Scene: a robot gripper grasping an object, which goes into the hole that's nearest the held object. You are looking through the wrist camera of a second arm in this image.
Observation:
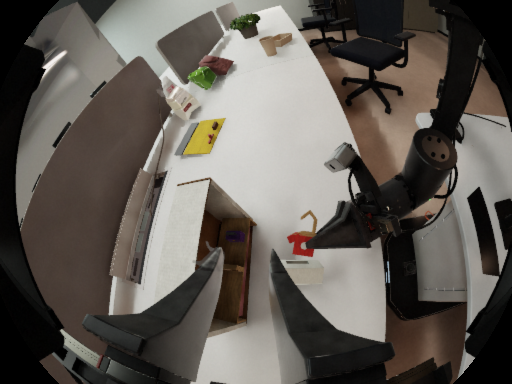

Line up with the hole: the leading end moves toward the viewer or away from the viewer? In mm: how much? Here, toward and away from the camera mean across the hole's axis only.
Hard to tell from this view: somewhere between 3.0 mm away and 20.0 mm away. I'd look again from closer, or from another side.
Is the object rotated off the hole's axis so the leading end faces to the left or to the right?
Left
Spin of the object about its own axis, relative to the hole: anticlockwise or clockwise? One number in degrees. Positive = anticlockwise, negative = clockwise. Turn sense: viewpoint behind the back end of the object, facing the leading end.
-12
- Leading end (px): (302,255)
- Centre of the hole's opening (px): (297,262)
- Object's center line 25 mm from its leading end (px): (305,237)
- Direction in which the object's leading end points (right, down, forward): [-0.13, 0.99, 0.00]
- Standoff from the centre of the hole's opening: 13.8 mm
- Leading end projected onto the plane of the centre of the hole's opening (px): (301,264)
